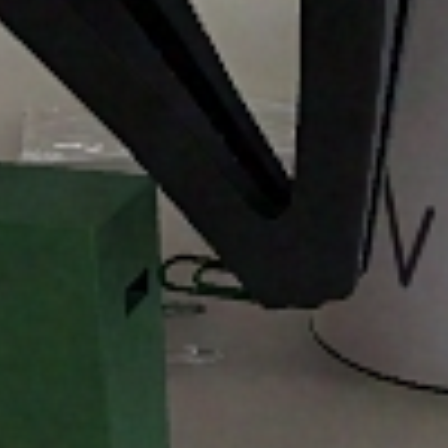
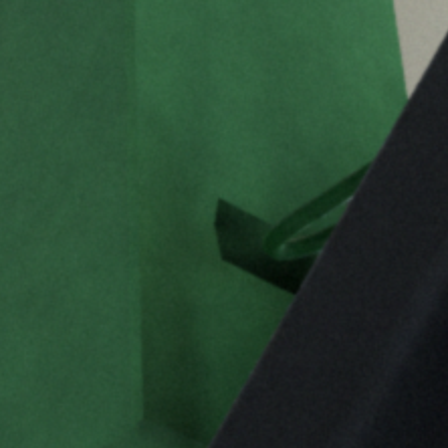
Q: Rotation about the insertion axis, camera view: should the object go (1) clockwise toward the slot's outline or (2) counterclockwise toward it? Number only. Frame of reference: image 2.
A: 1
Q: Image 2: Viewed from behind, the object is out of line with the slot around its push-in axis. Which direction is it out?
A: Counterclockwise
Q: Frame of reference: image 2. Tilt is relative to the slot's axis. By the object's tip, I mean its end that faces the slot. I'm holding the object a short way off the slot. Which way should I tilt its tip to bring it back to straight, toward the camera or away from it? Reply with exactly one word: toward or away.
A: away
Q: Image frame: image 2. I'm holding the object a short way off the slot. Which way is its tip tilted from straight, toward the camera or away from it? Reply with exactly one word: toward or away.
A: toward
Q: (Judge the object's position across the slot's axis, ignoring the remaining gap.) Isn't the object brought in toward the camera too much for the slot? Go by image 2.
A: Yes
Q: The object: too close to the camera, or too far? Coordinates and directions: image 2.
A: Too close
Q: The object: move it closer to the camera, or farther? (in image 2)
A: Farther
